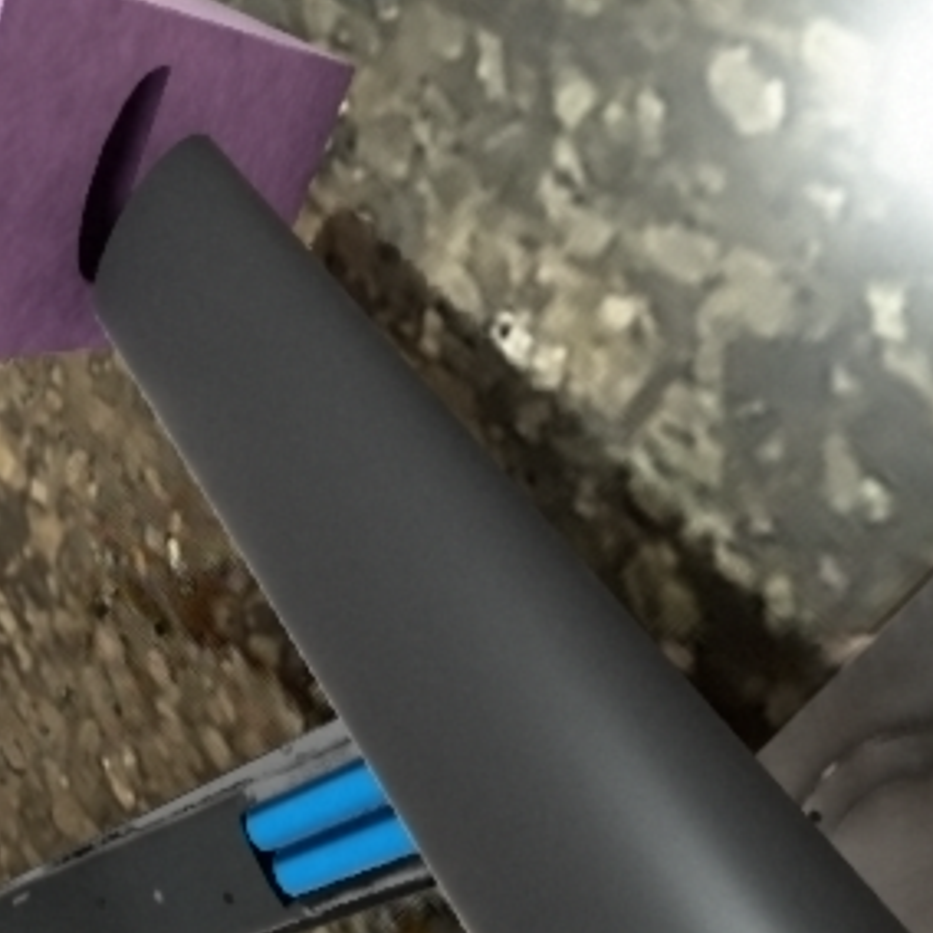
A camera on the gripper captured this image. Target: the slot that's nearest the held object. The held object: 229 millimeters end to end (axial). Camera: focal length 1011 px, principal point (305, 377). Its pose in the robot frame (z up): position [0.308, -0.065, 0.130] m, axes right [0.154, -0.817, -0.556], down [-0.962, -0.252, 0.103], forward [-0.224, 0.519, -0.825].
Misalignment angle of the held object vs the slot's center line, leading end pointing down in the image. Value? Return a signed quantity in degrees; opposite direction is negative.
-15

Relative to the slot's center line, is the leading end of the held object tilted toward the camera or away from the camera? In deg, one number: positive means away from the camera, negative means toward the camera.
+13

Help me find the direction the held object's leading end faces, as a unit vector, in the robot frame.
[0.41, 0.87, -0.29]

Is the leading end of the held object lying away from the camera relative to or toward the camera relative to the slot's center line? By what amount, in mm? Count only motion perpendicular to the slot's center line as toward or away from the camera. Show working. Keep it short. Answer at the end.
Leading end at (135, 230), slot at (113, 179)
Gap along the axis ≈ 6.5 mm
Pushed straight in, it lands at (109, 214)
Its miss has a component of 14.1 px away from the camera
Scale that way ≈ 4.11 px/mm
Offset = 14.1 / 4.11 = 3.4 mm
Answer: Away, 3.4 mm

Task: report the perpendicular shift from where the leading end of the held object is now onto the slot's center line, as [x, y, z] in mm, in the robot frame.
[5.8, -1.6, 1.5]

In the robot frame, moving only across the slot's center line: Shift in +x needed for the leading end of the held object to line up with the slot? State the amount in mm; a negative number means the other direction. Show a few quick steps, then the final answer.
Move down in the image ≈ -5.1 mm, along [-0.91, 0.24, 0.34]
Move away from the camera ≈ -3.4 mm, along [-0.33, 0.09, -0.94]
x: -5.1 × -0.91 + -3.4 × -0.33 = 5.8 mm
Answer: +5.8

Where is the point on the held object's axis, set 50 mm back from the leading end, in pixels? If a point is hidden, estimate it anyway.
(279, 437)

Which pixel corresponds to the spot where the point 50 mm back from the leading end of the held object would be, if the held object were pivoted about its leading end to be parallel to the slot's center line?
(374, 382)
